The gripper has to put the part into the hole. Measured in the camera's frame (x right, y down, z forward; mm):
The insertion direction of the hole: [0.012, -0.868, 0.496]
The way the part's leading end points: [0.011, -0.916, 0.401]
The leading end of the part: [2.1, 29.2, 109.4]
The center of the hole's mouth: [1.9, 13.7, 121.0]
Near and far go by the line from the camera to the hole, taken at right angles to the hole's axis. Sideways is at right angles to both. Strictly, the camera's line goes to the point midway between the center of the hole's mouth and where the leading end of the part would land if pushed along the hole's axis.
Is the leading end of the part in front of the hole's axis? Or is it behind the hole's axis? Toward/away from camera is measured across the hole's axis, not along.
In front
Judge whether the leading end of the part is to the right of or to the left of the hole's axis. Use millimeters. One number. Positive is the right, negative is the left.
+0.5
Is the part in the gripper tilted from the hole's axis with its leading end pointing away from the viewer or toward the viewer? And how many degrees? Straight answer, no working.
Toward, 6°
